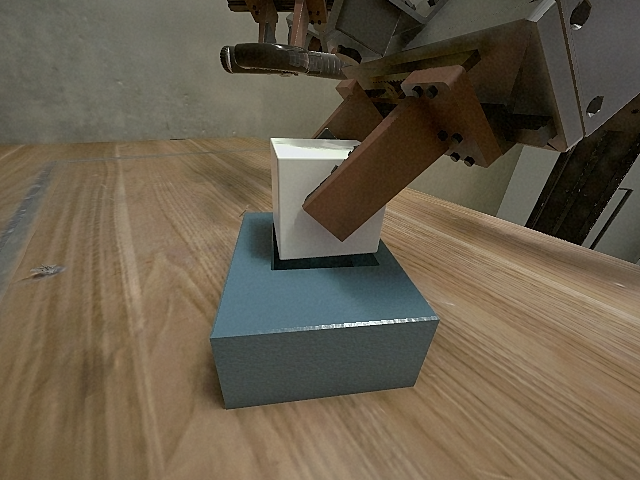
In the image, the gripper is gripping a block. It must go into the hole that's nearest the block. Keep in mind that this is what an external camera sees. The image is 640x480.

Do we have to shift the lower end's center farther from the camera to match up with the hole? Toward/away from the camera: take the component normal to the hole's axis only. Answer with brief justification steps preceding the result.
Lower end at (319, 233), hole at (319, 241)
Gap along the axis ≈ 3.3 mm
Pushed straight in, it lands at (319, 238)
Its miss has a component of 3.4 px farther from the camera
Scale that way ≈ 0.78 px/mm
Offset = 3.4 / 0.78 = 4.4 mm
Final answer: No

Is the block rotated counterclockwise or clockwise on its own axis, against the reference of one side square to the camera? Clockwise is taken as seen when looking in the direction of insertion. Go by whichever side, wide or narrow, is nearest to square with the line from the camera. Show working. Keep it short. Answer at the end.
Across its lower end, its midline runs from (275, 236) to (360, 231)
Square to the camera, that would run from (276, 230) to (363, 236)
So it's rolled about 15° counterclockwise
Final answer: Counterclockwise

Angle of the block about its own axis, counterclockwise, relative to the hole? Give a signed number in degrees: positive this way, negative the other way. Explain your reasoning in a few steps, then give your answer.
Across its lower end, its midline runs from (275, 236) to (360, 231)
Matched to the hole, that would run from (275, 234) to (361, 232)
So it's rolled about 5° counterclockwise
Final answer: +5

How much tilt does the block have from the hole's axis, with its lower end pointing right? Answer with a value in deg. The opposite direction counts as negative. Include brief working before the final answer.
Lower end at (319, 233)
50 mm back along its center line: (325, 149)
If it were straight, that would be at (324, 149)
The difference has a component of 0.7 px right
At about 1.91 px/mm, that's 0.7 / 1.91 = 0.4 mm
Its rear end leans asin(0.4 / 50) = 0° that way
Final answer: 0

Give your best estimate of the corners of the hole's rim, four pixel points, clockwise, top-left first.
(272, 222), (353, 221), (380, 265), (270, 270)

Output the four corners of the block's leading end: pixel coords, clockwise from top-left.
(273, 217), (347, 214), (377, 252), (279, 260)

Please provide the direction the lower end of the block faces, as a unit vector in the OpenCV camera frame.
[-0.06, 0.87, 0.49]

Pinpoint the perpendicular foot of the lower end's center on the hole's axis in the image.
(319, 236)
